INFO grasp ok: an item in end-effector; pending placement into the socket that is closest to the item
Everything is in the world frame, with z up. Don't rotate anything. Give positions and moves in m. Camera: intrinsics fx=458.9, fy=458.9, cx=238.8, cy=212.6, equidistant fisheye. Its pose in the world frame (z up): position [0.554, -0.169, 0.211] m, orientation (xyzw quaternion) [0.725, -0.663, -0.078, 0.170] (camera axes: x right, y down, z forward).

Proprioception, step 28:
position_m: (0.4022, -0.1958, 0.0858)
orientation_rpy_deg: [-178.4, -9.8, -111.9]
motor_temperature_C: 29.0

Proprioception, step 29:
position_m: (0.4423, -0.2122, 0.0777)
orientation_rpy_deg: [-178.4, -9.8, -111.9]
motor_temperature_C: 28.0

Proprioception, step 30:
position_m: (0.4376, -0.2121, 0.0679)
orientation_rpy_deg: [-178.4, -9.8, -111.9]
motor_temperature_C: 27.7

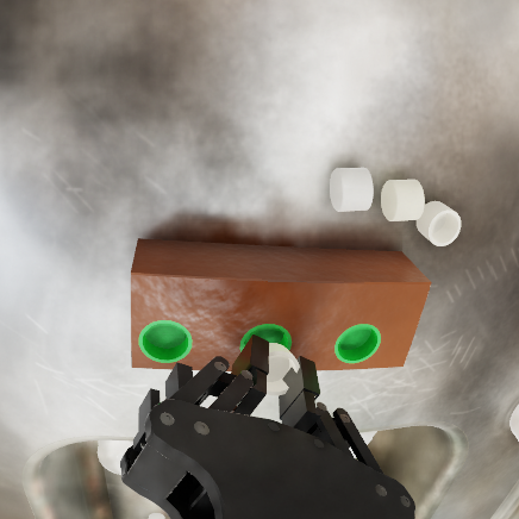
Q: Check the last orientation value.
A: [-178.4, -9.8, -111.9]
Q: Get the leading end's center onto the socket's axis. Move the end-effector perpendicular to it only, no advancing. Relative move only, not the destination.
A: (0.0031, 0.0009, 0.0000)
